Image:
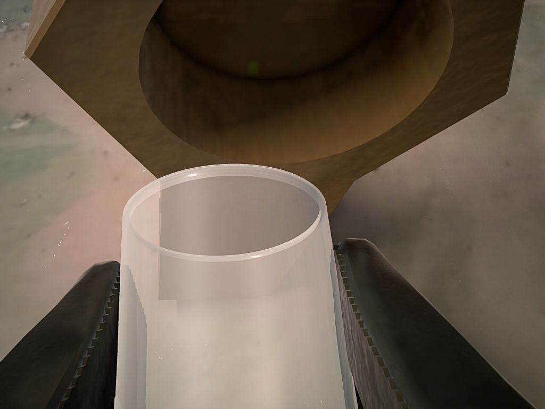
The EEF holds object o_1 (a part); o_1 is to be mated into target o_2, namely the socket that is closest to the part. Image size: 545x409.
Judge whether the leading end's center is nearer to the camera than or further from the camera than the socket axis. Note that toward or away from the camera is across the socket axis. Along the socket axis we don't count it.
Further
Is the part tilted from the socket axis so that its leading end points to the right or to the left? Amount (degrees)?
Right, 0.9 degrees
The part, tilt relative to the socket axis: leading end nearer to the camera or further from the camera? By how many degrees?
Further, 0.3 degrees
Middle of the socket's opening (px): (296, 79)
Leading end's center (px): (226, 218)
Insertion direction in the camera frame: [-0.11, -0.88, 0.47]
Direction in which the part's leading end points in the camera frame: [-0.09, -0.87, 0.48]
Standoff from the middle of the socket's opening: 5.9 mm
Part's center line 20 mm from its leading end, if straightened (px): (239, 381)
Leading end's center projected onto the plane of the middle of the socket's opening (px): (224, 179)
